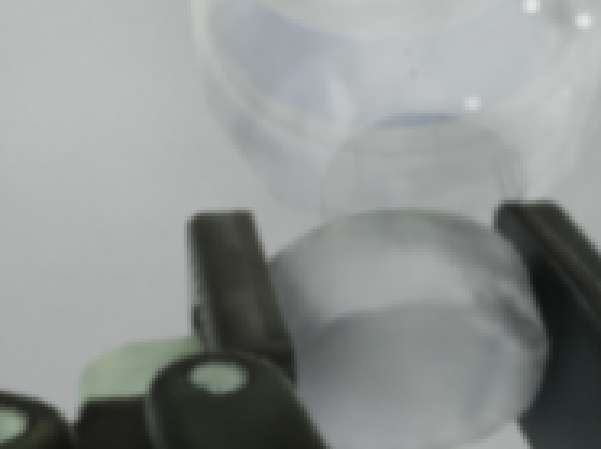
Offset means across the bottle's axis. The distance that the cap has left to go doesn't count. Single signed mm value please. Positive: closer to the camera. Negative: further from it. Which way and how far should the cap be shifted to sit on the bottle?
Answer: -7.3
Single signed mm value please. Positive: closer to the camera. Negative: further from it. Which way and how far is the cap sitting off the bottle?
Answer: 7.3
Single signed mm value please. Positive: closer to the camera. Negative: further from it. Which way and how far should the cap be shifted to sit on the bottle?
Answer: -7.3
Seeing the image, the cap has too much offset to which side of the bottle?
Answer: The left
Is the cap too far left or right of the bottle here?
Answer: left
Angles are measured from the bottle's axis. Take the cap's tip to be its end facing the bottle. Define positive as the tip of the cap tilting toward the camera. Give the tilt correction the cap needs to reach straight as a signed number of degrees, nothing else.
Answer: -12
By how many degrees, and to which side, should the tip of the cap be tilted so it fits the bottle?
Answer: 6° to the right
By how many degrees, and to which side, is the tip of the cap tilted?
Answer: 6° to the left
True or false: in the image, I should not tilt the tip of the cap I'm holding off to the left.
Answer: True
